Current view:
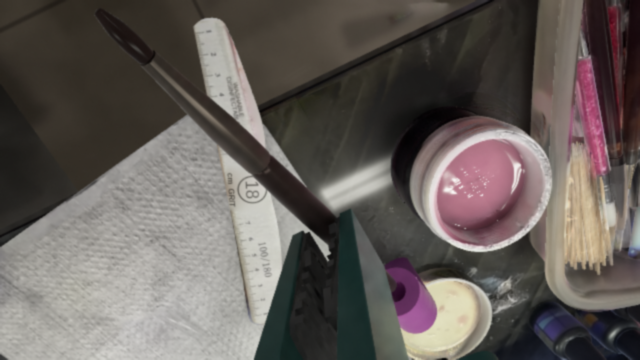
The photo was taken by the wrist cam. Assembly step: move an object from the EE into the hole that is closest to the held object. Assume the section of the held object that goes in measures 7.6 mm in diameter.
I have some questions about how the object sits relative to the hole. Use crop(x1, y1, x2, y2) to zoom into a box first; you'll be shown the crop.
crop(360, 240, 460, 340)
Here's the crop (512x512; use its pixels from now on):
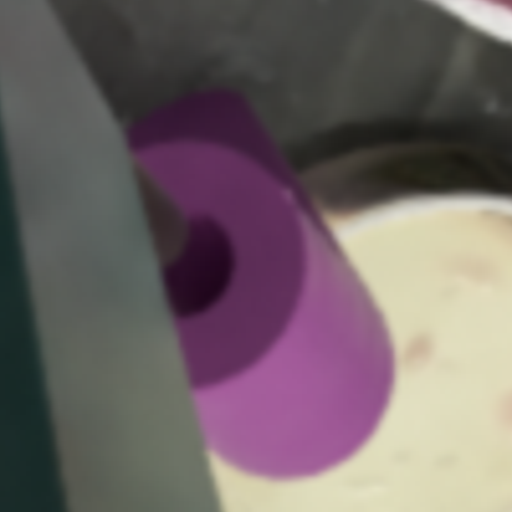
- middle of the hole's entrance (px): [179, 262]
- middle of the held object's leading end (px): [158, 238]
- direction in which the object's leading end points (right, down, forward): [0.43, 0.48, 0.77]
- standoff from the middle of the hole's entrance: 11 mm
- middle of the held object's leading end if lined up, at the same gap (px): [143, 225]
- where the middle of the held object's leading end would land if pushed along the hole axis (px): [194, 275]
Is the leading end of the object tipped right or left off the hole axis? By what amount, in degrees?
Unclear from this view: somewhere between 5 degrees left and 30 degrees right. A closer look or another angle would help.
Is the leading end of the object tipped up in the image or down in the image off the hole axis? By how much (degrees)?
Hard to tell from this view: somewhere between 19 degrees up and 16 degrees down. A closer look or another angle would help.
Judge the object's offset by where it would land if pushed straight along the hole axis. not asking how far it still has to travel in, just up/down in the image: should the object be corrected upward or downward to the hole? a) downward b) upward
b
